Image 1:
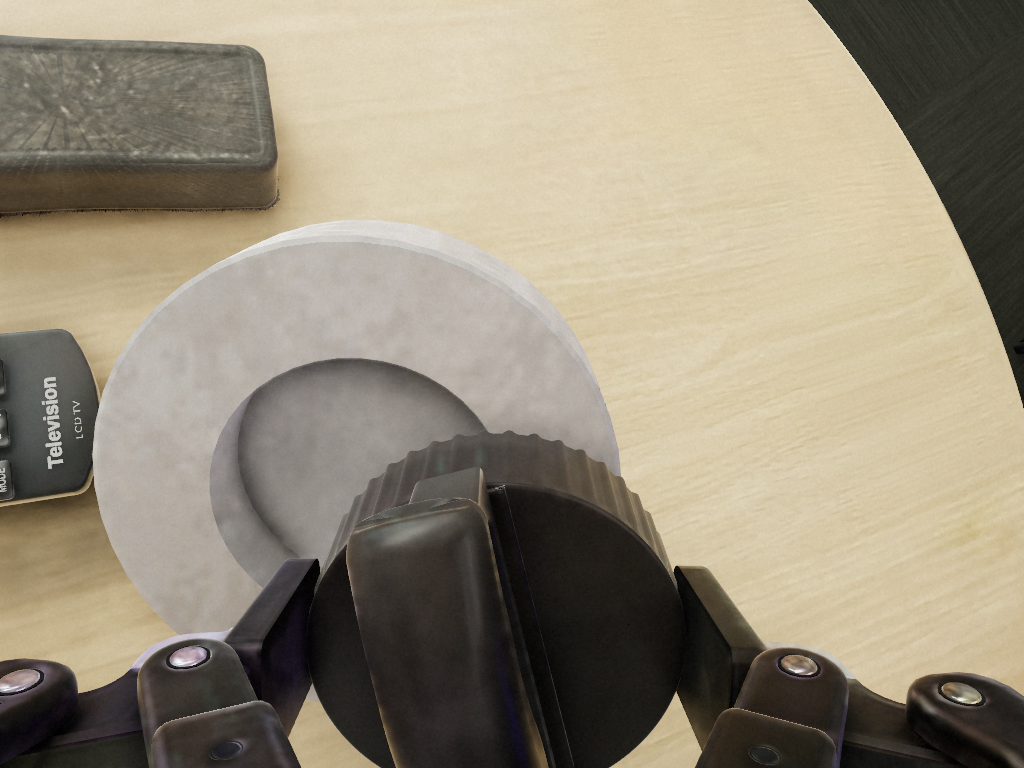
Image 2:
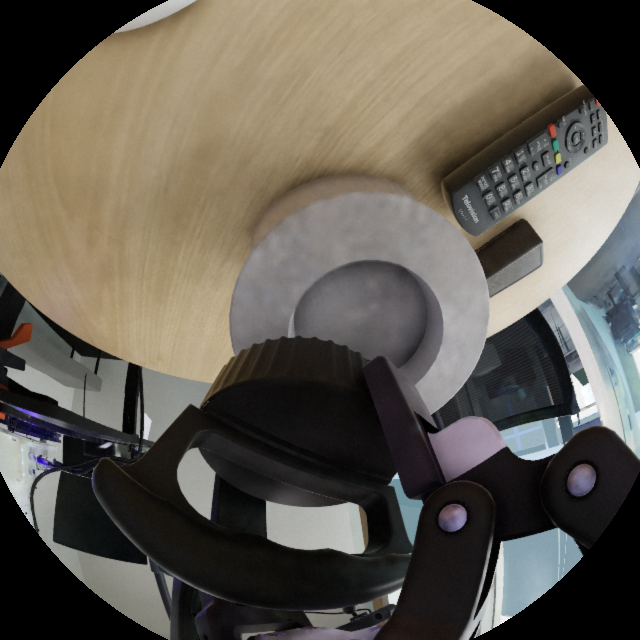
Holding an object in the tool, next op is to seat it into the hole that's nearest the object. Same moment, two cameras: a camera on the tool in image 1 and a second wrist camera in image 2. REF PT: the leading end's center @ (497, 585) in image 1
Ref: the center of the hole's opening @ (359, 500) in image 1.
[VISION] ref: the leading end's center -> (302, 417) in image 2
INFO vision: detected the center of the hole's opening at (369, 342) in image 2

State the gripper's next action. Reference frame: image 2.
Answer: Shift the object 28.5 mm right and 16.3 mm towards the camera. Then push it straight in.
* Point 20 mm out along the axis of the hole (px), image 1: (342, 546)
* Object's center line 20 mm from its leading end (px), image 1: (497, 651)
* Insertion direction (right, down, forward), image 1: [-0.01, -0.33, 0.94]
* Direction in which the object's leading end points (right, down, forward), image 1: [-0.02, -0.33, 0.94]
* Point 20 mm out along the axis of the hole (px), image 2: (377, 366)
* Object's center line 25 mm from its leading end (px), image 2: (296, 473)
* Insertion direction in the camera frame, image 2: [0.03, -0.36, 0.93]
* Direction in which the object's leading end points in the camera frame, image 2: [0.02, -0.37, 0.93]
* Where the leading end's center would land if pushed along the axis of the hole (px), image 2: (307, 378)
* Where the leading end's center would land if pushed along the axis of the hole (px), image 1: (498, 519)

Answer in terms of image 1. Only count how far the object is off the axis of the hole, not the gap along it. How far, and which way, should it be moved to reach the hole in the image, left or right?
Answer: 32.8 mm left

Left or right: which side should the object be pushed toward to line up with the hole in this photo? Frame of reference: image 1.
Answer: left
